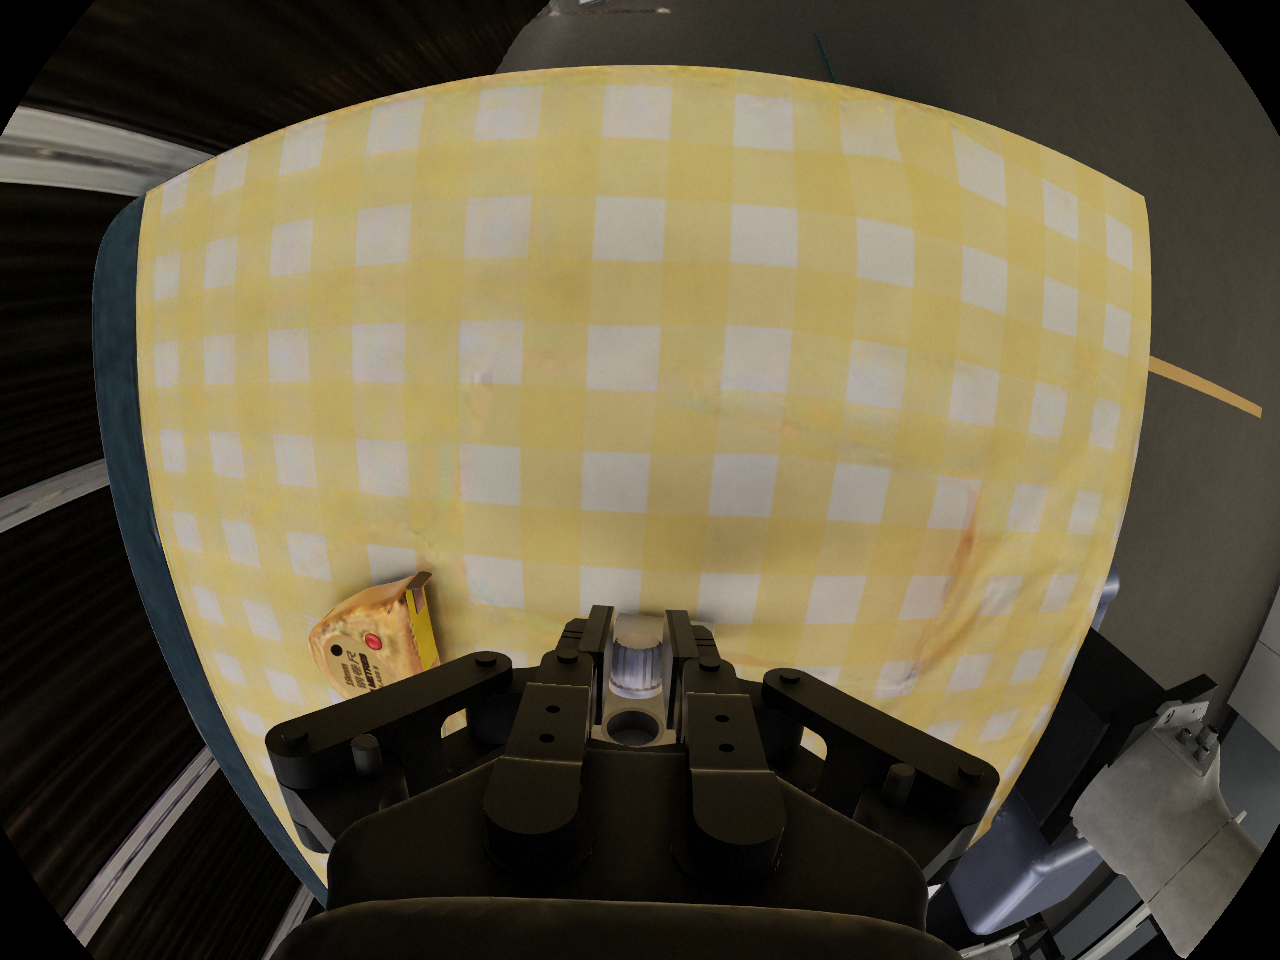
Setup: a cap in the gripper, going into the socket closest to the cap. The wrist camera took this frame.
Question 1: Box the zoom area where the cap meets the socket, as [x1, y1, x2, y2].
[540, 610, 710, 780]
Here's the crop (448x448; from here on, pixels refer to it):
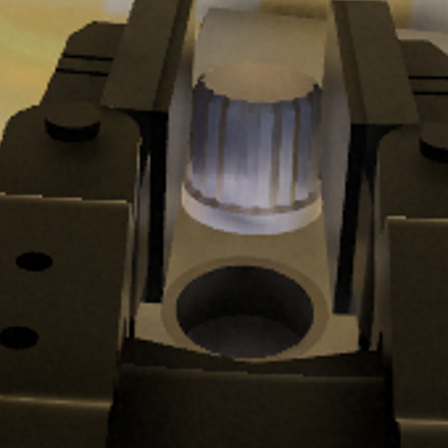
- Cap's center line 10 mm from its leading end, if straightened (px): [254, 139]
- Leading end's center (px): [251, 202]
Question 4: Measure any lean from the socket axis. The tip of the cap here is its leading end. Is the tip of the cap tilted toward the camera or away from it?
toward
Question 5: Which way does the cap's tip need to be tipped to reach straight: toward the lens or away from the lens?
Away from the lens, by 13°.
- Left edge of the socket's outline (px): [175, 306]
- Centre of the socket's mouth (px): [244, 310]
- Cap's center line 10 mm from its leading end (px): [255, 129]
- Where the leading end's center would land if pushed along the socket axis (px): [247, 312]
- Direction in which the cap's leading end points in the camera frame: [-0.05, 1.00, 0.05]
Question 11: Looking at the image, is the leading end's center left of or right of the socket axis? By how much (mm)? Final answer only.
0.3 mm right
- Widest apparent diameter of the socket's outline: 138 px
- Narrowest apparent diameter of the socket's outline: 93 px
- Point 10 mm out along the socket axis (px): [247, 255]
